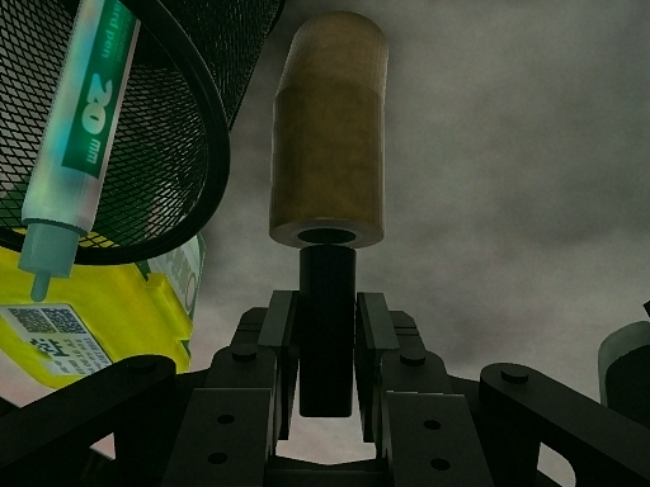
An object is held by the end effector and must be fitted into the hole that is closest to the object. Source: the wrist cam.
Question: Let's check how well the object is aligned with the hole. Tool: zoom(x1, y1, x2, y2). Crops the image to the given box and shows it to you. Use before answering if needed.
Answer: zoom(100, 127, 460, 487)
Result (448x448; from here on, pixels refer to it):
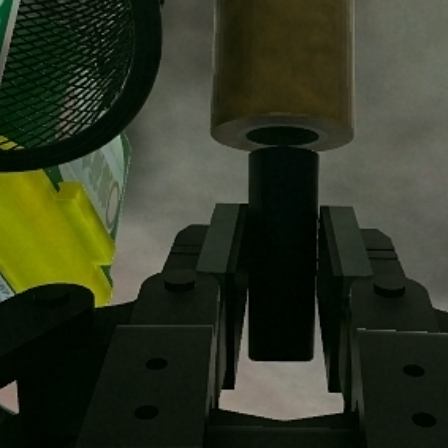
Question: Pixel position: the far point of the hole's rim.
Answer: (282, 146)
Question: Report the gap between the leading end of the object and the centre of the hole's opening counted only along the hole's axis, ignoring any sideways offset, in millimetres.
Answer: 7 mm
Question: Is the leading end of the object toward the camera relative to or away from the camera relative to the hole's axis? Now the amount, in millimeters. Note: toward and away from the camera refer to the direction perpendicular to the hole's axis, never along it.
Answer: Toward, 10 mm
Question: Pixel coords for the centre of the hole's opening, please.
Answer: (282, 136)
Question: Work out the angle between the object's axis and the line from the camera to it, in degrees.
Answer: 75.9°
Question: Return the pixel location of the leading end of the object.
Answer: (283, 155)
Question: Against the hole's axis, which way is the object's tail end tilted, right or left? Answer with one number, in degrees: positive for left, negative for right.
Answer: 0.1
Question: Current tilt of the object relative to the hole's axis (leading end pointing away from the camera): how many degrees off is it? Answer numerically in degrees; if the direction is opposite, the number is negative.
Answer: 0.0
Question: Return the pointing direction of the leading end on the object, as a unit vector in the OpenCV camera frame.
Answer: [0.02, -0.97, 0.26]
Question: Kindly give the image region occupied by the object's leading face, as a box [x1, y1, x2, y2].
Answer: [248, 146, 319, 163]
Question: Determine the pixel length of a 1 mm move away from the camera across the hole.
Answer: 1.1
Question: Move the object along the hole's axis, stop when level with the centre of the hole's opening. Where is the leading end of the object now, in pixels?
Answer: (284, 125)
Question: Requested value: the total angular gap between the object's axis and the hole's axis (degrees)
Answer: 0.1°
